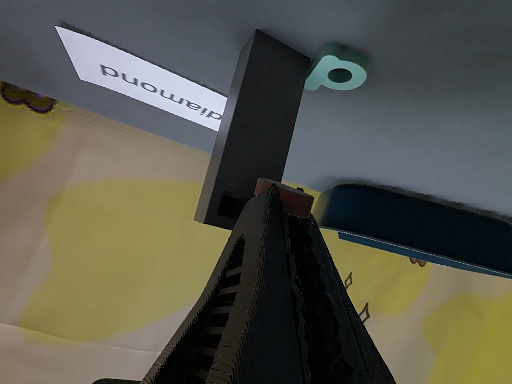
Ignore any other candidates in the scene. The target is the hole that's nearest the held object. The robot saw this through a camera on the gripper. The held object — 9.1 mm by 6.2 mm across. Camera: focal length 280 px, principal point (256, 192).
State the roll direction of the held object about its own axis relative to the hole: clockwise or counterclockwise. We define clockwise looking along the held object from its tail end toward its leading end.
counterclockwise
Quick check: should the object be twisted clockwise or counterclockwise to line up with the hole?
clockwise
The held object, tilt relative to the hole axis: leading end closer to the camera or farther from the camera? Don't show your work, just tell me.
farther
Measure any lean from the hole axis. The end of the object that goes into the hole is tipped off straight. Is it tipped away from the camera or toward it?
away
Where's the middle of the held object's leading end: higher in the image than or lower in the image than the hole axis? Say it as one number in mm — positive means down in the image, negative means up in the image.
-7.4
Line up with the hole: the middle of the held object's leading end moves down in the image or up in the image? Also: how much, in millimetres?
down, 7.4 mm
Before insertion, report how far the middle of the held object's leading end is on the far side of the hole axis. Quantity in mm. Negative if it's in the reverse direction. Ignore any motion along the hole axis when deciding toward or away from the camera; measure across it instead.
+4.1
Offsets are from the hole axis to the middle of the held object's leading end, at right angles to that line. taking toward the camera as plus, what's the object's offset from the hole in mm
-4.1 mm
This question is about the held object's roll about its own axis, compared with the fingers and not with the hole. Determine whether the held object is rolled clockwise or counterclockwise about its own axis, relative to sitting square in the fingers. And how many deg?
counterclockwise, 7°
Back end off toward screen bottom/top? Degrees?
Toward screen bottom, 13°
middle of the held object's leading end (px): (264, 186)
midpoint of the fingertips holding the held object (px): (276, 199)
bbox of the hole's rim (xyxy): [216, 189, 252, 222]
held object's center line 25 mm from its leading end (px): (296, 202)
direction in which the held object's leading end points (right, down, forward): [-0.33, -0.20, 0.92]
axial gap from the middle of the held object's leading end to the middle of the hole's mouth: 20.9 mm
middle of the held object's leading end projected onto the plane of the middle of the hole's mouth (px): (243, 188)
